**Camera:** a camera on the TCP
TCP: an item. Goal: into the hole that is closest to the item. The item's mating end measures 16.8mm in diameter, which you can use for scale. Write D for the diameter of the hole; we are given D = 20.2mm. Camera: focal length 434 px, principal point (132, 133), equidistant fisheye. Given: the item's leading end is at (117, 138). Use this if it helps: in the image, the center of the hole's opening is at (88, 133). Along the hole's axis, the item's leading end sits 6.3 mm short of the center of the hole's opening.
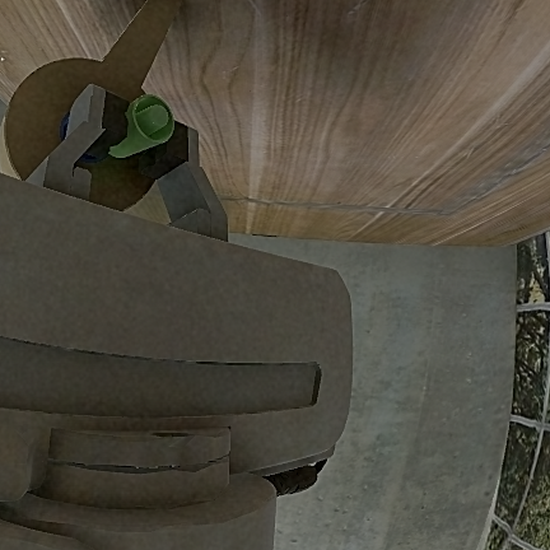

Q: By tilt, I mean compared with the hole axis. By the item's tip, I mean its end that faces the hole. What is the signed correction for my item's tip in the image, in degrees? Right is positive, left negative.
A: 10°

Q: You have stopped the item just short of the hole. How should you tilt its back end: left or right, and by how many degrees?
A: Left, 10°

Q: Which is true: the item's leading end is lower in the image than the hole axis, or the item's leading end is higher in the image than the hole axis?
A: Lower

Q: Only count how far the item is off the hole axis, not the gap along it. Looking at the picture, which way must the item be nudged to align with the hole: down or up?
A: Up
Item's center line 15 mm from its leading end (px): (139, 126)
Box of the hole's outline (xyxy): [63, 109, 113, 159]
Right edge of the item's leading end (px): (135, 141)
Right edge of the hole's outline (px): (113, 136)
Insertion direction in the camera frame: [-0.39, 0.28, 0.88]
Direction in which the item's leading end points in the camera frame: [-0.54, 0.29, 0.79]
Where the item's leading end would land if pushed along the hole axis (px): (111, 142)
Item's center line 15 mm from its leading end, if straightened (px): (133, 126)
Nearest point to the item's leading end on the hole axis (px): (93, 128)
